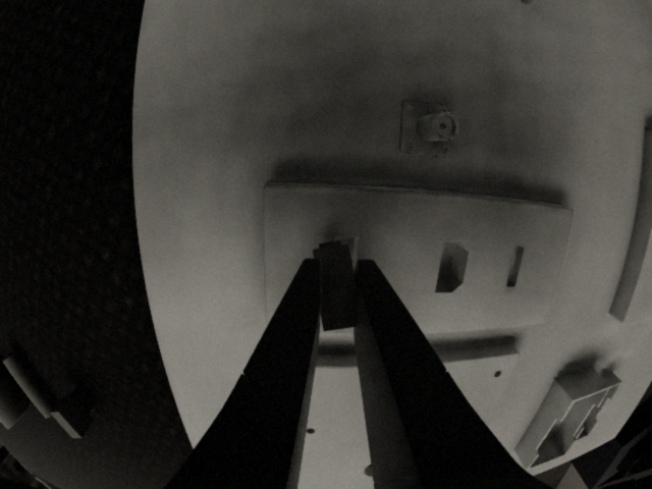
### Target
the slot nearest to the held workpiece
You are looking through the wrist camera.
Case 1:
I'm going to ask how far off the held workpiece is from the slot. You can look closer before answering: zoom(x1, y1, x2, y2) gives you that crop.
zoom(280, 200, 420, 340)
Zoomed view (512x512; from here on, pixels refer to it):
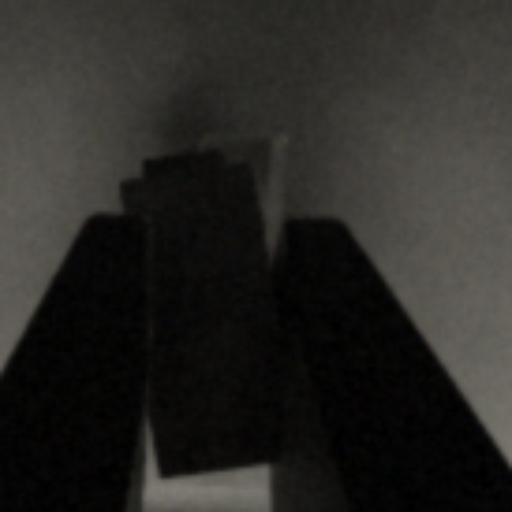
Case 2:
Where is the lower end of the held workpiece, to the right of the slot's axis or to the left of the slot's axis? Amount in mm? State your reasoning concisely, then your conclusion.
Leading end at (196, 258), slot at (237, 244)
Gap along the axis ≈ 2.8 mm
Pushed straight in, it lands at (195, 246)
Its miss has a component of 41.8 px left
Scale that way ≈ 11.66 px/mm
Offset = 41.8 / 11.66 = 3.6 mm
Final answer: Left, 3.6 mm
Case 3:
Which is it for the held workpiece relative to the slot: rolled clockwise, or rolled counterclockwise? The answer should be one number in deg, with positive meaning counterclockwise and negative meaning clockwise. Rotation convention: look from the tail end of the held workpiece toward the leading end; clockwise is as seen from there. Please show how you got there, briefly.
Across its leading end, its midline runs from (158, 264) to (235, 253)
Matched to the slot, that would run from (157, 257) to (235, 259)
So it's rolled about 10° counterclockwise
Final answer: 10
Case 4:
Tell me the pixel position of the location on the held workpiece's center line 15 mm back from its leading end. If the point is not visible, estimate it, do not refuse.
(208, 334)
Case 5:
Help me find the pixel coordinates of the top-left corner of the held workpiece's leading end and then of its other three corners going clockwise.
(142, 159), (221, 148), (248, 350), (173, 361)
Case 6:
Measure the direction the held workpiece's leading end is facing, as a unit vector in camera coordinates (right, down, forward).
[-0.03, -0.28, 0.96]
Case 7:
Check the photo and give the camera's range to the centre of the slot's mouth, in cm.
9.8 cm
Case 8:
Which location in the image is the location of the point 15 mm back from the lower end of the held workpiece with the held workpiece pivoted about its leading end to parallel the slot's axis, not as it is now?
(208, 336)
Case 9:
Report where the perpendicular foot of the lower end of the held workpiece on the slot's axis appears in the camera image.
(240, 256)
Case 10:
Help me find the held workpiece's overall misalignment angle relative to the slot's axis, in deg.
1 deg
